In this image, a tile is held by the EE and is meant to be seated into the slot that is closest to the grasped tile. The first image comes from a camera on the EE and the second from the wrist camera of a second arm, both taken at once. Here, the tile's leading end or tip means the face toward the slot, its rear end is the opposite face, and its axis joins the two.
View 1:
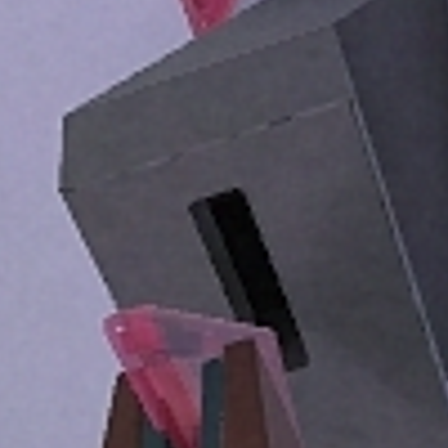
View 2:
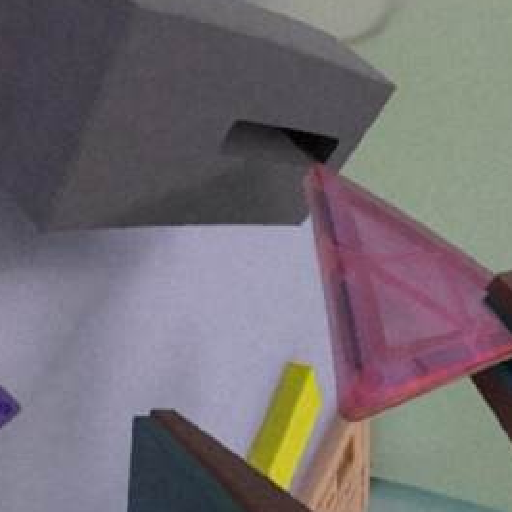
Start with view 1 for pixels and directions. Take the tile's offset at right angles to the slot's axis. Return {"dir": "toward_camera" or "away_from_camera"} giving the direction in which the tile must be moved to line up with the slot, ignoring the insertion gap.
{"dir": "toward_camera"}
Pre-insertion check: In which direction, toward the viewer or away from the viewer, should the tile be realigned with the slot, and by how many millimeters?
Toward the viewer, 2 mm
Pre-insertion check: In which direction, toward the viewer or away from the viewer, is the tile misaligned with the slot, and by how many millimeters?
Away from the viewer, 2 mm
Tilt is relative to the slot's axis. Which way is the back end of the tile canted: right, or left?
It's canted left.
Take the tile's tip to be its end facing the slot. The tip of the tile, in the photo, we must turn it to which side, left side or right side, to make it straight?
left
